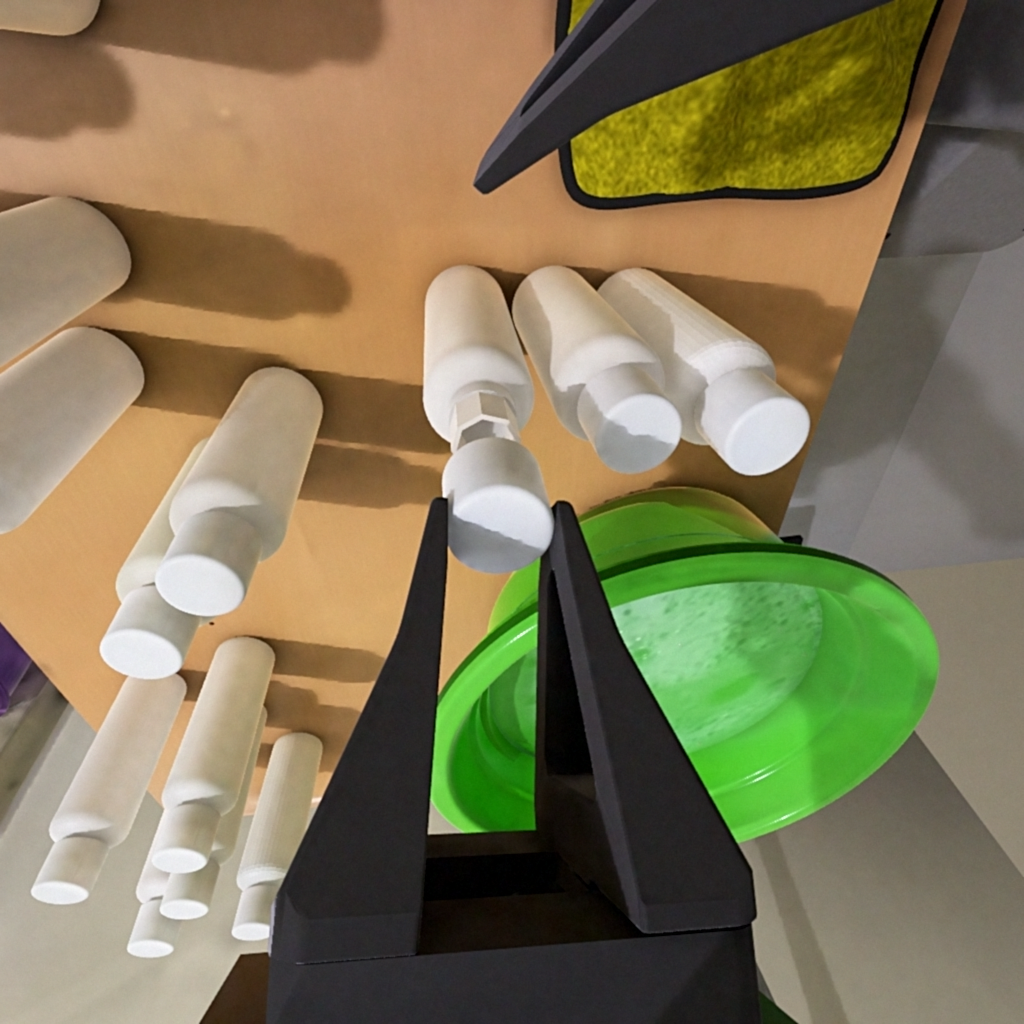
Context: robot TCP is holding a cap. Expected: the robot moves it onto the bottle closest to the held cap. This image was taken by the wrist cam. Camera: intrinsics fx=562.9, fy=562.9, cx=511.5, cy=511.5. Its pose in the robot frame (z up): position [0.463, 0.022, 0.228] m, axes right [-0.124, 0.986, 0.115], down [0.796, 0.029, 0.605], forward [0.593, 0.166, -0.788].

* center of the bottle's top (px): [486, 446]
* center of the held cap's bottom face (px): [492, 480]
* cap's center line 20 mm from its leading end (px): [499, 527]
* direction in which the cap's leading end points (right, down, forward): [-0.12, -0.58, 0.81]
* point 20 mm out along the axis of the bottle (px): [492, 486]
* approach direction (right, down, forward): [-0.11, -0.61, 0.79]
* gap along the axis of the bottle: 19.8 mm
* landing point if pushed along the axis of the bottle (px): [485, 441]
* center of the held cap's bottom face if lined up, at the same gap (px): [492, 485]
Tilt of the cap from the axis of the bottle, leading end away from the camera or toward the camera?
away
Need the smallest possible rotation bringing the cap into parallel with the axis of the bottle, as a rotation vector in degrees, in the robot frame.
[0, 2, 0]
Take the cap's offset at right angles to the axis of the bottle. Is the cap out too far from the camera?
No
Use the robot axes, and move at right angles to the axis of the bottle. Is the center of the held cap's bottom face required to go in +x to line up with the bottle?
yes
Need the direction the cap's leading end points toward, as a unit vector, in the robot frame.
[0.04, 0.00, -1.00]
